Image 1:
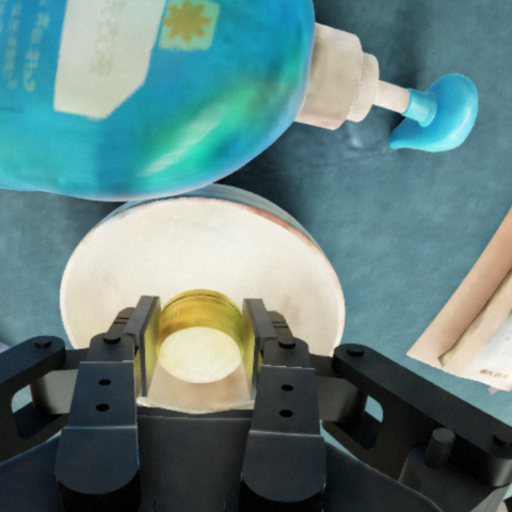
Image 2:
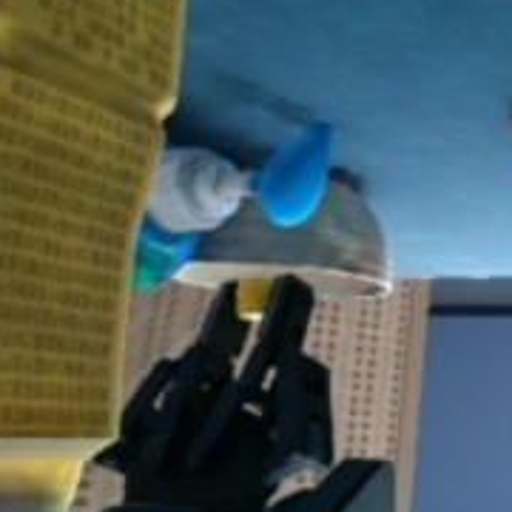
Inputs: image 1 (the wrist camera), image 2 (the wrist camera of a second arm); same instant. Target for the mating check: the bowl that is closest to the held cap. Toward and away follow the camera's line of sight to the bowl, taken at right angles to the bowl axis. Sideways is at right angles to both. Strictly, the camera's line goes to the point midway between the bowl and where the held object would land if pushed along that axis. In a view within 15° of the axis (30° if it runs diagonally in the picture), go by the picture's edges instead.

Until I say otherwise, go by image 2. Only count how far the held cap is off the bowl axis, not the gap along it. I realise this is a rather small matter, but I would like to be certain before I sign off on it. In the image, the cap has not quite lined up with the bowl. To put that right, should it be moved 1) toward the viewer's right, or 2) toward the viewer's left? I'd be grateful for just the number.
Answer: 1

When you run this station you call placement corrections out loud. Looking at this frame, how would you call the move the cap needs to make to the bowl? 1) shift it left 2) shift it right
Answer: 2

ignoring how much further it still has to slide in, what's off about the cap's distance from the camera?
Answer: it's too close

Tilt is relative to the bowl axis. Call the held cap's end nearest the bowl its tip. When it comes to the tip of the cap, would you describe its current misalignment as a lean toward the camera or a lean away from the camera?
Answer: Away
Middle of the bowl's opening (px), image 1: [198, 333]
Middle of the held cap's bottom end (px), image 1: [201, 321]
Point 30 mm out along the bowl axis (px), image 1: [190, 390]
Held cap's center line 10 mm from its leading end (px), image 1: [200, 339]
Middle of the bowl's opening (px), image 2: [280, 282]
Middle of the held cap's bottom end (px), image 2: [270, 282]
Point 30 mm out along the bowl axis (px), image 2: [273, 337]
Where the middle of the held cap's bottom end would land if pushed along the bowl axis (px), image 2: [271, 280]
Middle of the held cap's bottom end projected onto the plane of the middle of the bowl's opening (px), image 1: [201, 319]
